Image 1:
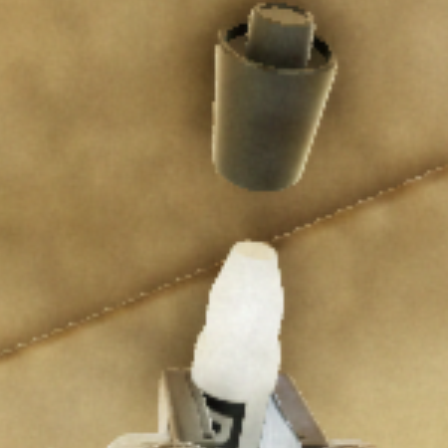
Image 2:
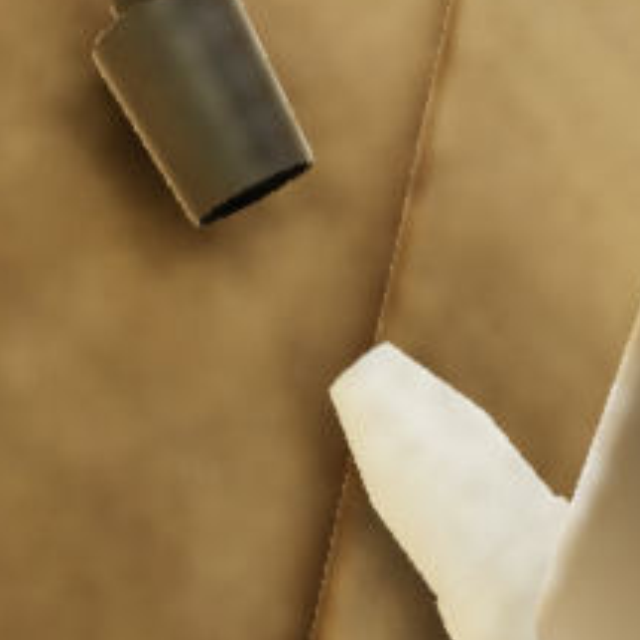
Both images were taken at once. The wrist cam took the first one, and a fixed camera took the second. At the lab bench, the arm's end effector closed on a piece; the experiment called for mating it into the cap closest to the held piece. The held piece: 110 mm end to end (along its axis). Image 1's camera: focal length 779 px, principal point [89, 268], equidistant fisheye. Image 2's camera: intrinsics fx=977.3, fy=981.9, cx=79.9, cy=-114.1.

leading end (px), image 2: [359, 367]
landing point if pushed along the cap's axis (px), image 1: [272, 160]
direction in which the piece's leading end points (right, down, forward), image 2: [-0.52, -0.60, 0.60]
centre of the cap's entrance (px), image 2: [254, 191]
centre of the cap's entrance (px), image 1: [257, 165]
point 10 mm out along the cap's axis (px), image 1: [248, 212]
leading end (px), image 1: [254, 250]
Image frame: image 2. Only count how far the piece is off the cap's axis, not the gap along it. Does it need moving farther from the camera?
No.
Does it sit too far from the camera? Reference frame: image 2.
Yes.
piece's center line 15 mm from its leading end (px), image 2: [467, 508]
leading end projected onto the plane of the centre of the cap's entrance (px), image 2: [263, 190]
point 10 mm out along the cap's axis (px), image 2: [300, 278]
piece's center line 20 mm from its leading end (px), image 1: [239, 341]
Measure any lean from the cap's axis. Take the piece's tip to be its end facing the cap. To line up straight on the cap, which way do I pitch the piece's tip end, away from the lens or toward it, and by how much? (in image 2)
Toward the lens, 11°
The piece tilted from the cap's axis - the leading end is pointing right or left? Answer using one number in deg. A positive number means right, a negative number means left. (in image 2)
-10
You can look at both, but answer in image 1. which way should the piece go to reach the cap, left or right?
left
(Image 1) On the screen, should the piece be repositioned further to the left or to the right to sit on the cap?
It should be repositioned further to the left.
